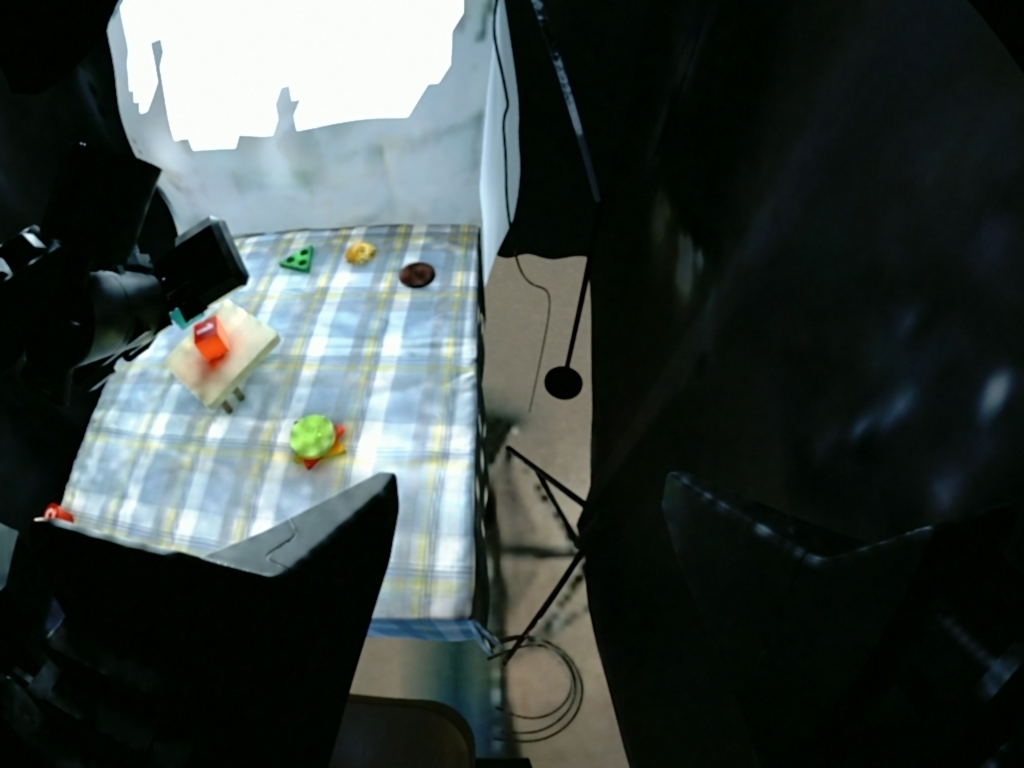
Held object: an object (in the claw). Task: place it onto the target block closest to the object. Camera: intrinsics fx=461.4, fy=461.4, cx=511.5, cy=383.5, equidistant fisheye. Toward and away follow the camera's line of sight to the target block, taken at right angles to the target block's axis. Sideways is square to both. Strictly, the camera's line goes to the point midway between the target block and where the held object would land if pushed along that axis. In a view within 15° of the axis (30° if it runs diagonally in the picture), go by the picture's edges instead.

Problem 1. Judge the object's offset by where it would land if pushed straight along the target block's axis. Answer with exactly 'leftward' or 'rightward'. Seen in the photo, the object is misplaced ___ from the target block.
leftward

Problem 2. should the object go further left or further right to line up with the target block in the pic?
further right

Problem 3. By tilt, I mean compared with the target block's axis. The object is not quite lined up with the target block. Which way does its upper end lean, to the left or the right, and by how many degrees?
To the left, 9°

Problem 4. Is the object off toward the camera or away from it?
toward

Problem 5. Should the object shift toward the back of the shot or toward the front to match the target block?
Toward the back

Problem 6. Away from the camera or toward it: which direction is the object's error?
Toward the camera.
